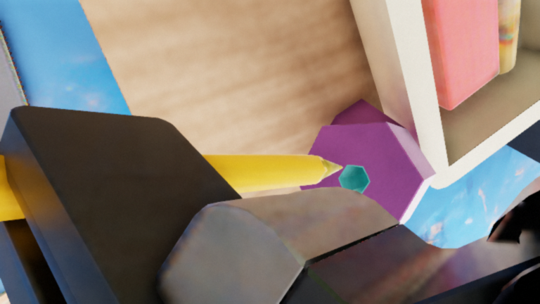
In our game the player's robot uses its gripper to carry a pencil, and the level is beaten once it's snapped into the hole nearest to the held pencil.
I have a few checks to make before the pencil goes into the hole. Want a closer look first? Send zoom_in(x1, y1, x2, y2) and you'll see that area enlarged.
zoom_in(290, 110, 410, 230)
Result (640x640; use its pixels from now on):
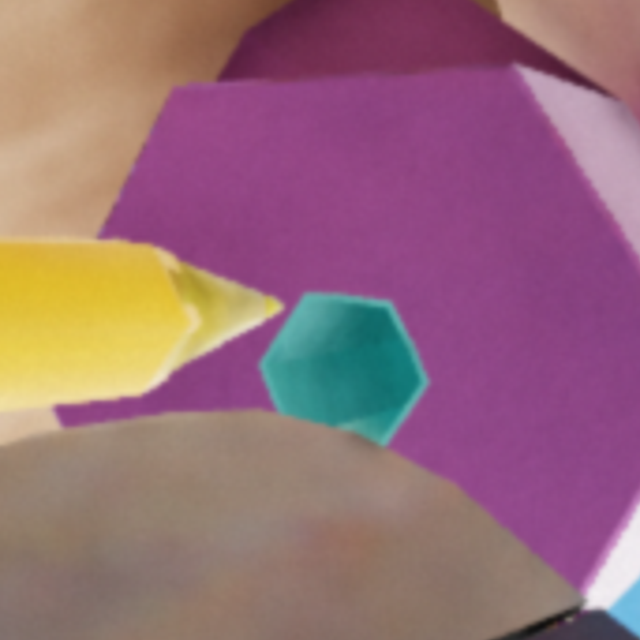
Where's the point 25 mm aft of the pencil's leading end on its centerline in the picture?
[41, 318]
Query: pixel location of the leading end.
[280, 306]
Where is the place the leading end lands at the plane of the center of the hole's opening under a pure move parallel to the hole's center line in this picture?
[373, 295]
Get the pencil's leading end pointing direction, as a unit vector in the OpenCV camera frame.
[0.60, 0.01, 0.80]
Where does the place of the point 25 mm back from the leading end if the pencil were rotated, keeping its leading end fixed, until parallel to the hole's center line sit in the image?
[113, 324]
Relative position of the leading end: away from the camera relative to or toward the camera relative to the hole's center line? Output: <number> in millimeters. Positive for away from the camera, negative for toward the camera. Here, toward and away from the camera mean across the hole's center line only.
-3.0
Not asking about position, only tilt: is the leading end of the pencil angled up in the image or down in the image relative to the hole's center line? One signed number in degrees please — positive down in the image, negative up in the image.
2
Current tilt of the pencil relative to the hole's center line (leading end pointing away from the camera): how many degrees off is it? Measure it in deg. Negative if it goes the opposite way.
-8
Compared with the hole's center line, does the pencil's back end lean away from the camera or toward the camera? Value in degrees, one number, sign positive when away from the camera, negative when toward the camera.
8
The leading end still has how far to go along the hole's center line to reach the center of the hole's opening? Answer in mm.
19.9 mm
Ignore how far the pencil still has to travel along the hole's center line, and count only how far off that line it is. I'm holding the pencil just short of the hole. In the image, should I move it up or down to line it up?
down
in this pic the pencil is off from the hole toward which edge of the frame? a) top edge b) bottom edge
a
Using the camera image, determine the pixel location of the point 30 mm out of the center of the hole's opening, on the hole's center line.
[184, 409]
